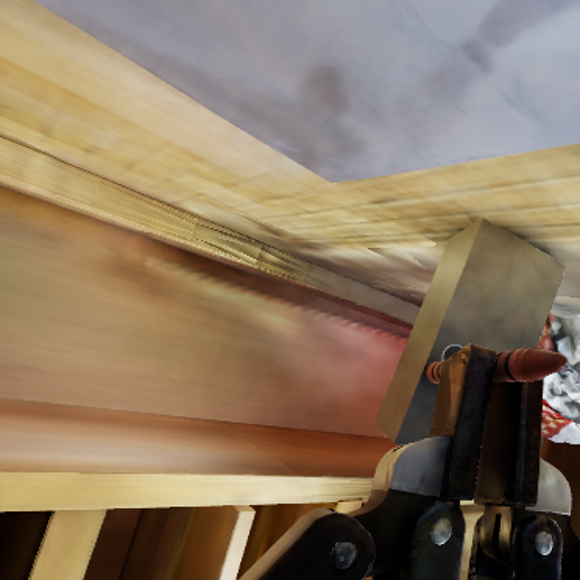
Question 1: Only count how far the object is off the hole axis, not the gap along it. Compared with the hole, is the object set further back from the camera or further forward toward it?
Further forward

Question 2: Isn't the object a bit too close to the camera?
Yes

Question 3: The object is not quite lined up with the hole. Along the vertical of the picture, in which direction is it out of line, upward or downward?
Downward

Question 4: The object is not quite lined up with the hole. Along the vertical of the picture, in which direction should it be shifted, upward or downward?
Upward

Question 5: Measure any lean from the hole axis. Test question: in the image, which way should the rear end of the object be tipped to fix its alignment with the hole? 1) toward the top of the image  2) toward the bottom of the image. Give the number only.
2

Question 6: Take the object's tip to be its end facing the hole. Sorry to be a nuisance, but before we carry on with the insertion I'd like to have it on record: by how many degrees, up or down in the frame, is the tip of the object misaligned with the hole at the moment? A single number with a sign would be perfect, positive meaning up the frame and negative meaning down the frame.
-5°

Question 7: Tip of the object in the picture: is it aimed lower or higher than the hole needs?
lower
